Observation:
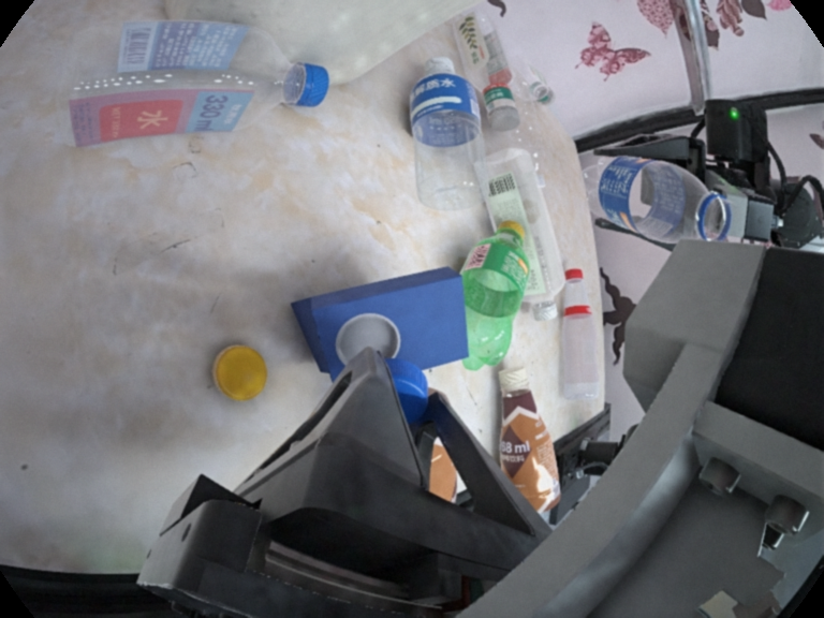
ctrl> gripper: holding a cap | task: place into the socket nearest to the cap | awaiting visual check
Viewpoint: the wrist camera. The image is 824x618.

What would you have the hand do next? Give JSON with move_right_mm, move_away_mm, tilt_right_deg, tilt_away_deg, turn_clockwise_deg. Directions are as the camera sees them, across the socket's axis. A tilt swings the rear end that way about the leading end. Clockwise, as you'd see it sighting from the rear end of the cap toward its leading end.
{"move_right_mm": -3.7, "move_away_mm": -4.2, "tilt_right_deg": 17, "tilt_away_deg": -3, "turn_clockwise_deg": 0}
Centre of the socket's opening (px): x=368, y=344
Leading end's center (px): x=392, y=386
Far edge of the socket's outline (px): x=377, y=368
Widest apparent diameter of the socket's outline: 60 px
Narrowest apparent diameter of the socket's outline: 53 px
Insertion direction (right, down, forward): [-0.26, -0.34, 0.90]
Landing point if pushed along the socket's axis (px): x=377, y=348
